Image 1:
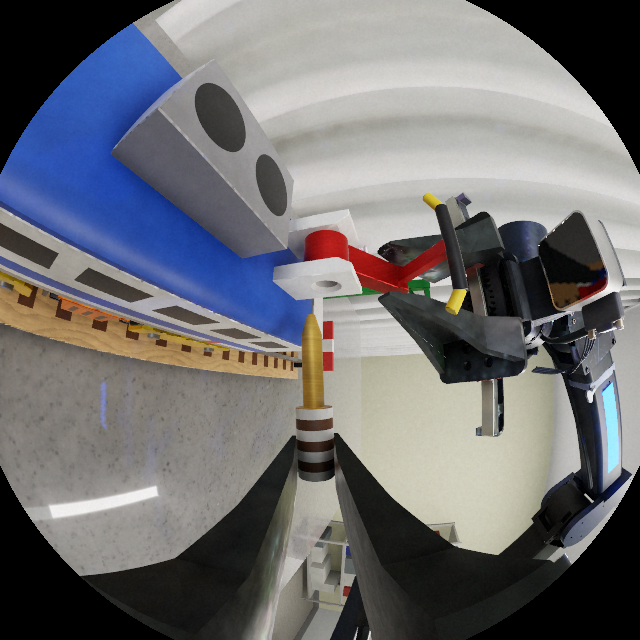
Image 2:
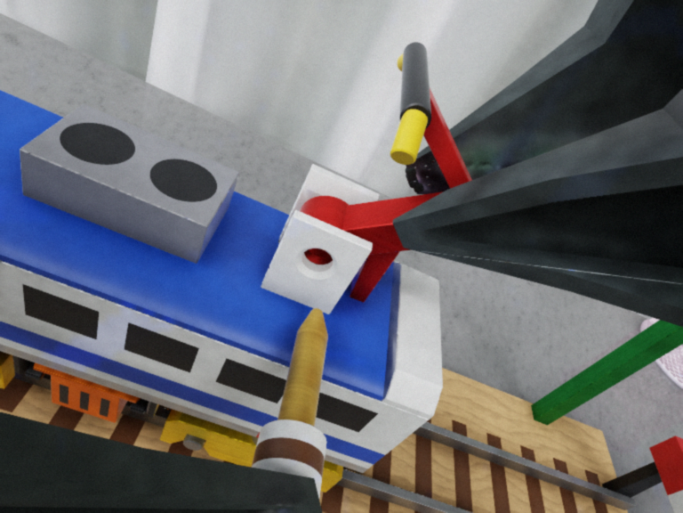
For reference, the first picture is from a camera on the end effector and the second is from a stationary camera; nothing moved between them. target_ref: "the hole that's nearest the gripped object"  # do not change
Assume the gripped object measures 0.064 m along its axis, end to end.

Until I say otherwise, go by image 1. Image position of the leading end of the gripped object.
(311, 315)
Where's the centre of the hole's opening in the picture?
(326, 286)
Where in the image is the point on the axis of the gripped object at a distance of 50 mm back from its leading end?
(315, 443)
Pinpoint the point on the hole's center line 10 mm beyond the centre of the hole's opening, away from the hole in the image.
(326, 311)
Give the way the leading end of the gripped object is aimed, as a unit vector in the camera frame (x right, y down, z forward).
[-0.04, -0.97, 0.25]
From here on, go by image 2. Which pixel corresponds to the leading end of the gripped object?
(316, 312)
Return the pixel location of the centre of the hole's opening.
(316, 263)
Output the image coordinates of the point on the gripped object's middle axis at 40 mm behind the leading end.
(289, 458)
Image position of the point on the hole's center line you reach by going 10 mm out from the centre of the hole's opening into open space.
(309, 289)
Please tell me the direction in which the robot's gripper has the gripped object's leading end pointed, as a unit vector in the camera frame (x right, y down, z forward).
[0.10, -0.63, 0.77]
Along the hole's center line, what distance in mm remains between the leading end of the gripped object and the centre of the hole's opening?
9.5 mm
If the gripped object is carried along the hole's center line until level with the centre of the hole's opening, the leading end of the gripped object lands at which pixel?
(323, 287)
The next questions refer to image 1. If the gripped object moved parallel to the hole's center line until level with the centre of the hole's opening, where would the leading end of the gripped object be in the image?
(312, 292)
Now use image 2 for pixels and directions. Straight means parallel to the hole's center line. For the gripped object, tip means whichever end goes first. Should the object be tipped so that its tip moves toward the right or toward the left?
Its tip should move toward the right.
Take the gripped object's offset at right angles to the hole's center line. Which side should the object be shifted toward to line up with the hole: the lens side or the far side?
the lens side
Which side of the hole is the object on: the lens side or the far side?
the far side
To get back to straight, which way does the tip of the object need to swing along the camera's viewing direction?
Toward the camera
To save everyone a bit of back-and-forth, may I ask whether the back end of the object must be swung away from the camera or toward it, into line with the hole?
Away
